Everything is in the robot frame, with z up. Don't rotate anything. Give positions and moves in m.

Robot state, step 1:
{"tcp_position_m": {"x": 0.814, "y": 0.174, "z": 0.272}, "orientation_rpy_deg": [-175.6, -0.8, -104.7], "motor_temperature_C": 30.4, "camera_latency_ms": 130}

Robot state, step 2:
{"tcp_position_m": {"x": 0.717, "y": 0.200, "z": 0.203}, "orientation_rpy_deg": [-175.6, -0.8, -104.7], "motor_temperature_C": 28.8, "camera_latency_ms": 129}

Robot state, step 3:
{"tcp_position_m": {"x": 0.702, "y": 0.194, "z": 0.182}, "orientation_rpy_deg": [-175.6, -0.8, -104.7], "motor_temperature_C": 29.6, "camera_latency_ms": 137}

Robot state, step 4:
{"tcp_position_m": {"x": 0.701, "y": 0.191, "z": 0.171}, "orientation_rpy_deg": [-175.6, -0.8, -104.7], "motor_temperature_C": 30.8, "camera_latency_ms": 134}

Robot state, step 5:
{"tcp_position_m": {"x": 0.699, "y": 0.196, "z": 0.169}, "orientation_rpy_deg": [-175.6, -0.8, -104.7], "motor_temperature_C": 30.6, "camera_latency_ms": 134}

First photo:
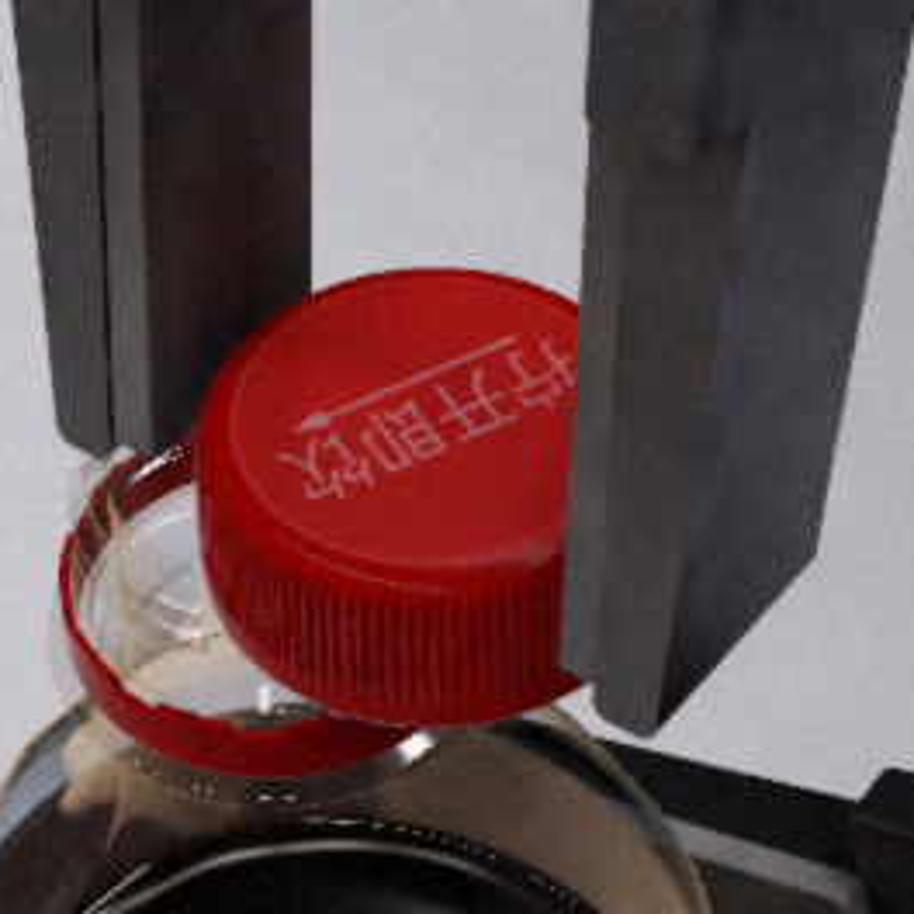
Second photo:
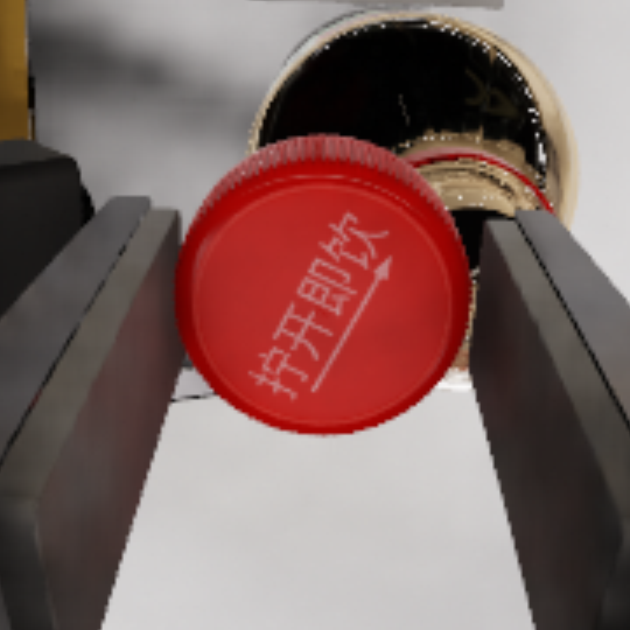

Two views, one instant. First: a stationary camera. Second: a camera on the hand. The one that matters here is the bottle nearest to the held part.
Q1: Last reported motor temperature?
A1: 30.6 C
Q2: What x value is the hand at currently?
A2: 0.699
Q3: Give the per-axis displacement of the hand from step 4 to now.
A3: {"x": -0.002, "y": 0.005, "z": -0.002}
